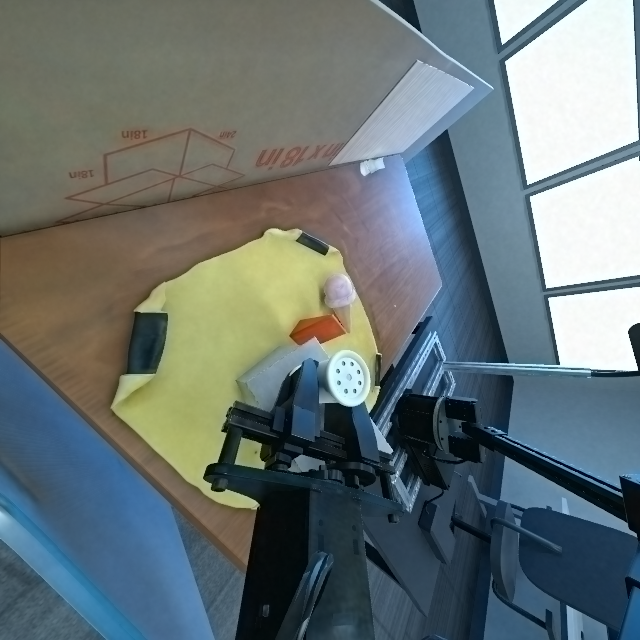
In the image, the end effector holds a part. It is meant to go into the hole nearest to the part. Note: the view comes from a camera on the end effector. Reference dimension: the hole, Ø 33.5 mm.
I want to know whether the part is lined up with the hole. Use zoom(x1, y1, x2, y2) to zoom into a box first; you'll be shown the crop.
zoom(260, 350, 360, 450)
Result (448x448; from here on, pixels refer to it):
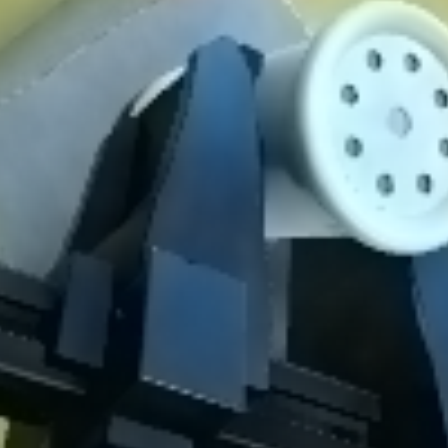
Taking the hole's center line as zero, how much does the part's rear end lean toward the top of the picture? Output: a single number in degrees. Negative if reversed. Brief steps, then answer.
Leading end at (206,159)
30 mm back along its center line: (313,138)
If it were straight, that would be at (244,156)
The difference has a component of 19.2 px toward the top of the picture
At about 7.74 px/mm, that's 19.2 / 7.74 = 2.5 mm
Its rear end leans asin(2.5 / 30) = 5° that way, so its leading end points toward the bottom of the picture
Final answer: 5
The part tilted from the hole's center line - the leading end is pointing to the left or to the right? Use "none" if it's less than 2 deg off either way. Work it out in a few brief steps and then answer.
Leading end at (206,159)
30 mm back along its center line: (313,138)
If it were straight, that would be at (244,156)
The difference has a component of 72.6 px to the right
At about 7.25 px/mm, that's 72.6 / 7.25 = 10.0 mm
Its rear end leans asin(10.0 / 30) = 19° that way, so its leading end points to the left
Final answer: Left
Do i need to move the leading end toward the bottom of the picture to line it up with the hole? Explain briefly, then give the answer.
Leading end at (206,159), hole at (203,171)
Gap along the axis ≈ 7.3 mm
Pushed straight in, it lands at (198,159)
Its miss has a component of 11.7 px toward the top of the picture
Scale that way ≈ 6.28 px/mm
Offset = 11.7 / 6.28 = 1.9 mm
Final answer: Yes
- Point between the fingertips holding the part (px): (276,120)
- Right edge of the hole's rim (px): (301,171)
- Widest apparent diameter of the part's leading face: 194 px
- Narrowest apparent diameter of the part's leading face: 163 px
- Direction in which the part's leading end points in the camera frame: [-0.54, 0.32, 0.78]
